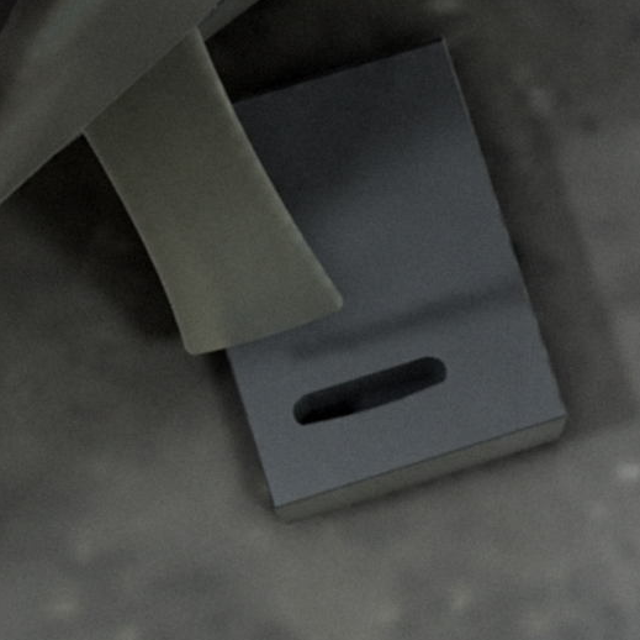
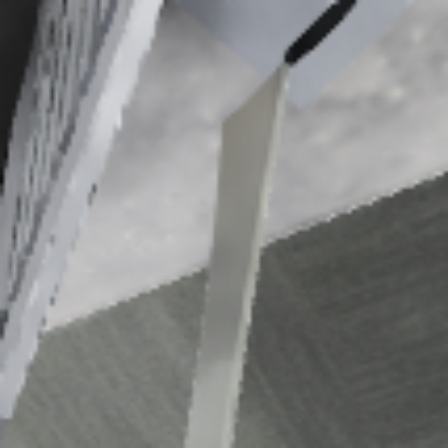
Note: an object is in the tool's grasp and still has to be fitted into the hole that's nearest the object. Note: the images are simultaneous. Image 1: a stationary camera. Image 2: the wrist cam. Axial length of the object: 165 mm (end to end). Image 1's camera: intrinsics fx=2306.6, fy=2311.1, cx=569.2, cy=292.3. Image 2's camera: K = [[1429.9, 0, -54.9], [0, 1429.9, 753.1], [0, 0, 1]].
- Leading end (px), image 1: (265, 325)

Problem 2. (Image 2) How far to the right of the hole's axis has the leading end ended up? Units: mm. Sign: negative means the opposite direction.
-9.4
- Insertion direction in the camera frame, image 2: [0.17, -0.83, 0.54]
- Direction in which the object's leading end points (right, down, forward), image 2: [0.16, -0.84, 0.52]
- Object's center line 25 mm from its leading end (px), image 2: (247, 194)
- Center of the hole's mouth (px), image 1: (370, 391)
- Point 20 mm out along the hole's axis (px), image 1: (362, 359)
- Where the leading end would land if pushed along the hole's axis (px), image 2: (261, 39)
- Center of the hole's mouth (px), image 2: (319, 30)
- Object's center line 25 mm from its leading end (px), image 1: (238, 279)
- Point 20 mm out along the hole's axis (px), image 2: (315, 101)
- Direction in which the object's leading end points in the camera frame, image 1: [-0.05, 0.16, 0.99]
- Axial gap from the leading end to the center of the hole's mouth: 15.9 mm
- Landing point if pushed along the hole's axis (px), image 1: (278, 353)
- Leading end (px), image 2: (255, 94)

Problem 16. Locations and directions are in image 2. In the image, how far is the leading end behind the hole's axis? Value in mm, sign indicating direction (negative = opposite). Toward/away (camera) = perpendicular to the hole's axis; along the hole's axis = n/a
1.3

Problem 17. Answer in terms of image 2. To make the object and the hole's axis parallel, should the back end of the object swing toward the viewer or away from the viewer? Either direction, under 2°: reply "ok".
ok
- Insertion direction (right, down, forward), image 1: [-0.05, 0.18, 0.98]

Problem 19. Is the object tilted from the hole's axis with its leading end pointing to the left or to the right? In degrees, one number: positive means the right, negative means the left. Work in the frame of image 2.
-1

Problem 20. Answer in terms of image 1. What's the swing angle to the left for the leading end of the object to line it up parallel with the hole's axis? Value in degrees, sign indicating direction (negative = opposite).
0
